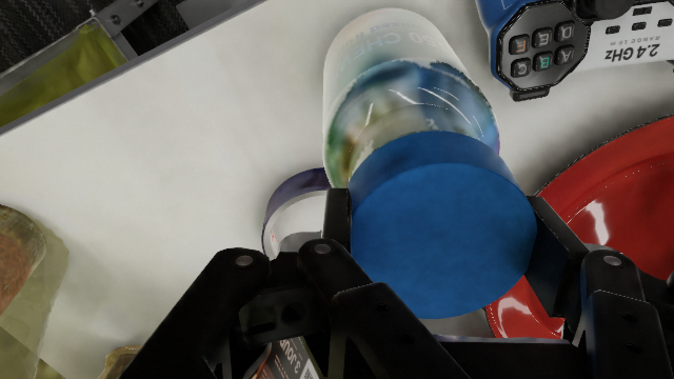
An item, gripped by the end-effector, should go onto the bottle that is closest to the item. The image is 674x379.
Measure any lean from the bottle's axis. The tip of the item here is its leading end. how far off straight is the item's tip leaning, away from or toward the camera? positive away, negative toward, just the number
+3.4°
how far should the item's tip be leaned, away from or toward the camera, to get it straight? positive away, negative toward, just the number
-3.4°
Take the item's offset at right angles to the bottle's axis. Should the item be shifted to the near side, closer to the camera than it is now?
Yes
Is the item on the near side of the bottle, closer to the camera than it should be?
No
